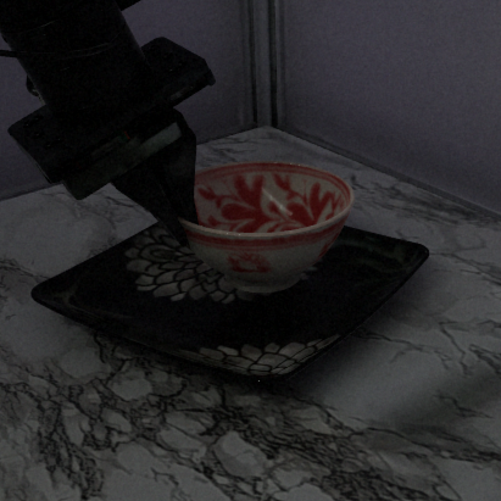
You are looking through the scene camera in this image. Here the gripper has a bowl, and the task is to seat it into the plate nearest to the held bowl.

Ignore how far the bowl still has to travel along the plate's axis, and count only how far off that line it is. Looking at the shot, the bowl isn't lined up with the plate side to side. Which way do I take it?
Left

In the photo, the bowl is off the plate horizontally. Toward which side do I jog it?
The left side

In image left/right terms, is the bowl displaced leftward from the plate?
No

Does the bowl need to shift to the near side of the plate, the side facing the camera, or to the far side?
far

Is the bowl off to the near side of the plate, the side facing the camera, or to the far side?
near
